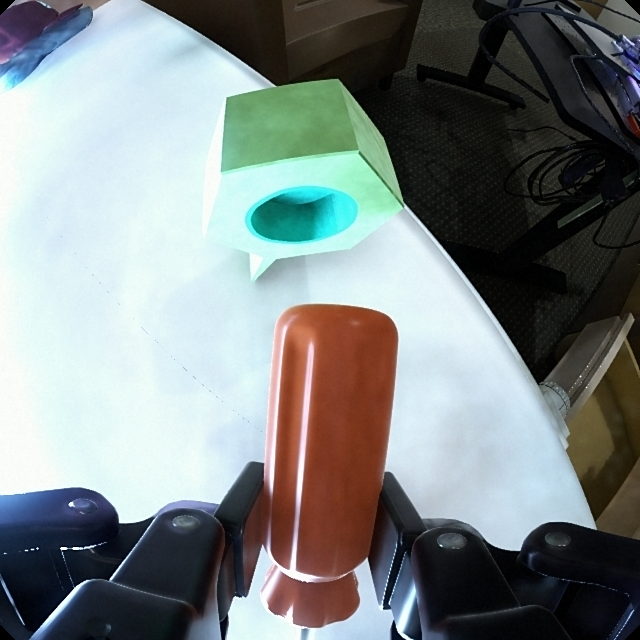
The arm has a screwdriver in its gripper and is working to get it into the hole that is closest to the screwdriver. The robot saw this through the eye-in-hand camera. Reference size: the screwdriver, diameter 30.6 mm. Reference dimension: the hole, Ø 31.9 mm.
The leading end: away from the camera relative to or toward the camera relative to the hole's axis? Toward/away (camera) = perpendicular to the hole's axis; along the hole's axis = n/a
toward
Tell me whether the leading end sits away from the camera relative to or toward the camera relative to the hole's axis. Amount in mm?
9 mm toward
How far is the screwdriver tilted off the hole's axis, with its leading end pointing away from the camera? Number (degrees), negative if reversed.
-4
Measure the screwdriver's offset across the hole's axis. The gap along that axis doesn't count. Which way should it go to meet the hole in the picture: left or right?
Left
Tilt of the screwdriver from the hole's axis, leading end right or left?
right
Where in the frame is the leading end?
(338, 311)
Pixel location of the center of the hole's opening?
(302, 219)
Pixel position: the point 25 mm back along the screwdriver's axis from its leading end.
(329, 412)
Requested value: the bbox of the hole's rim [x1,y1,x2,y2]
[250, 189, 352, 242]
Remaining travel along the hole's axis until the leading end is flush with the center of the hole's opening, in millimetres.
32 mm
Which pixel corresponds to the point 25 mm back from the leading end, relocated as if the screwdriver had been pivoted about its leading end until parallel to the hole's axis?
(351, 412)
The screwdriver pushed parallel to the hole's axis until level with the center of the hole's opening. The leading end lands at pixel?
(322, 201)
